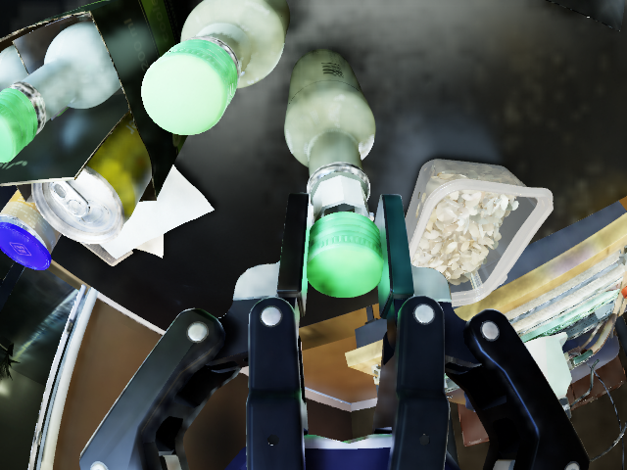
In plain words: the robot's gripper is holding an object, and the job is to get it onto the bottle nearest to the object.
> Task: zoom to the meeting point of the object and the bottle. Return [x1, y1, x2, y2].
[260, 170, 390, 300]
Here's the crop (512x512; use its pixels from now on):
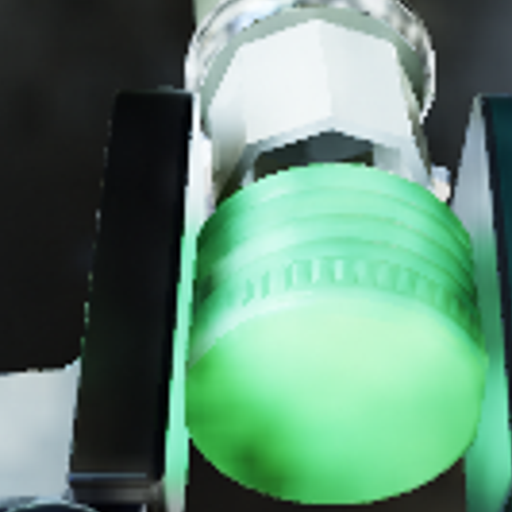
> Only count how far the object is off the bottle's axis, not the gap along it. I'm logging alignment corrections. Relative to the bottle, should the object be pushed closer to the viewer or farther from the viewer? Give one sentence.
It should be pushed closer to the viewer.
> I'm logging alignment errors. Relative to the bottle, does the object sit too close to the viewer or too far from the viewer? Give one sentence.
It sits too far from the viewer.
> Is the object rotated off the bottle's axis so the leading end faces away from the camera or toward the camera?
away
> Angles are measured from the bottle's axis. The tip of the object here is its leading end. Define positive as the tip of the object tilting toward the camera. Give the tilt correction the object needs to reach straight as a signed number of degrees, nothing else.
7
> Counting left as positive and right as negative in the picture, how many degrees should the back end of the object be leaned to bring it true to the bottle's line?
-3°
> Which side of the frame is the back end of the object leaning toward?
Left
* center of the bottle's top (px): (325, 203)
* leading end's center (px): (331, 270)
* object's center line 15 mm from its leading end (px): (336, 395)
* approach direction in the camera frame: [-0.03, -0.73, 0.68]
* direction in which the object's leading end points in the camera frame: [0.04, -0.65, 0.76]
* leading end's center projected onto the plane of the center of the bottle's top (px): (324, 217)
